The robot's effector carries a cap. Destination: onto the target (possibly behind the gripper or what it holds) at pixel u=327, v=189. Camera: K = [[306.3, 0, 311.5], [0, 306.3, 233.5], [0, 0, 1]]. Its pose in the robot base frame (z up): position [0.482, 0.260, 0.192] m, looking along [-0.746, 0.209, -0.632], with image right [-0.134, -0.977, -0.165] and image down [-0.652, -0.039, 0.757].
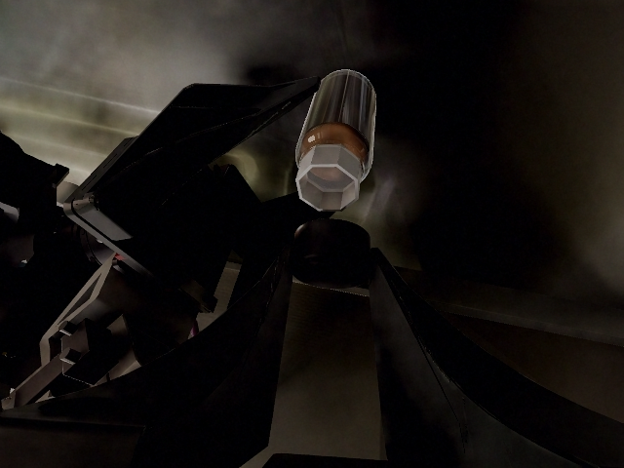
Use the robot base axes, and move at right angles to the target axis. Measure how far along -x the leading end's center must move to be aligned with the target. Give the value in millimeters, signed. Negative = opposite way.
-18
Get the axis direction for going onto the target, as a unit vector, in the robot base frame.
[0.00, 0.00, -1.00]
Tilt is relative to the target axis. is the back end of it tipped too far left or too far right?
right
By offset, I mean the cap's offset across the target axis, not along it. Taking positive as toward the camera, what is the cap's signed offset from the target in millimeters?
-17 mm
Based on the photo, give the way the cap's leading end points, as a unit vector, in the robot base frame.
[0.17, 0.04, -0.98]
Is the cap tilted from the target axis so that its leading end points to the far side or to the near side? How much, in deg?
9 deg to the near side
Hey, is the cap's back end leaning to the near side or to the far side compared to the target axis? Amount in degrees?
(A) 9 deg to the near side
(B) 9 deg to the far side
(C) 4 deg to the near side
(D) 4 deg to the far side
B
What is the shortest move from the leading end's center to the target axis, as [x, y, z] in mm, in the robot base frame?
[17.6, 2.8, 0.0]
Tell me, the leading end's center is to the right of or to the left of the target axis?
right
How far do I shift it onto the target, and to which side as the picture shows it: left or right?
6 mm to the left
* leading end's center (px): (332, 239)
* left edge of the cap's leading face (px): (294, 234)
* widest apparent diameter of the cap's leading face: 76 px
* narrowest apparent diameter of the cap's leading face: 38 px
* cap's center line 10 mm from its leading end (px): (330, 257)
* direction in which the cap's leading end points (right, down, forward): [0.10, -0.86, 0.51]
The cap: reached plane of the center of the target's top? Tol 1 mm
no
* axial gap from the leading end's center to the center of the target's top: 16 mm
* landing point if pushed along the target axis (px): (336, 215)
